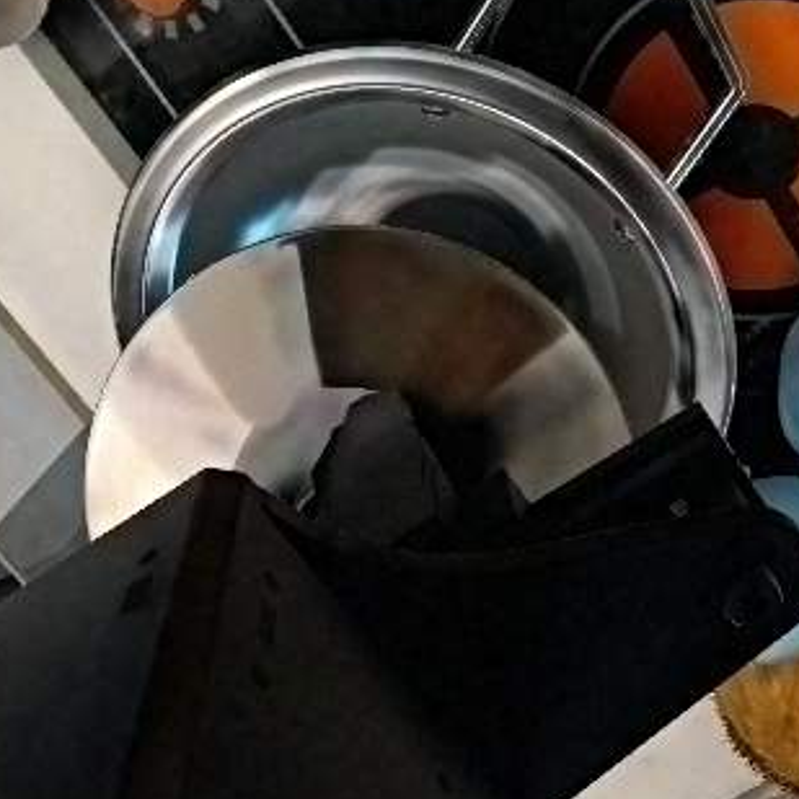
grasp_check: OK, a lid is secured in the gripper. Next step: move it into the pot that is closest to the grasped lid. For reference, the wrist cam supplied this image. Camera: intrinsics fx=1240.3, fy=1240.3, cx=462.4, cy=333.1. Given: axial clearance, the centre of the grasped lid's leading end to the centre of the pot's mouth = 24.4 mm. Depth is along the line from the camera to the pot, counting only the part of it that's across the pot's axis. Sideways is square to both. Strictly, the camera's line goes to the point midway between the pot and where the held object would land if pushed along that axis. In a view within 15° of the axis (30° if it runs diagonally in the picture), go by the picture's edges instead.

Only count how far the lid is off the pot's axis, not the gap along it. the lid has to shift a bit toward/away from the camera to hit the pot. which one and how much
toward, 10.5 mm
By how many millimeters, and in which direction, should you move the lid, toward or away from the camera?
10.5 mm toward the camera
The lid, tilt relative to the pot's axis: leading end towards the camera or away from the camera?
Away
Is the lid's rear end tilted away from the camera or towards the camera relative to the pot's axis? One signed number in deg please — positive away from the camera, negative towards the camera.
-23
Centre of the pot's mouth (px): (408, 359)
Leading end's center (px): (359, 505)
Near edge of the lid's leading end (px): (490, 258)
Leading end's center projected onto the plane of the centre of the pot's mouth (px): (404, 416)
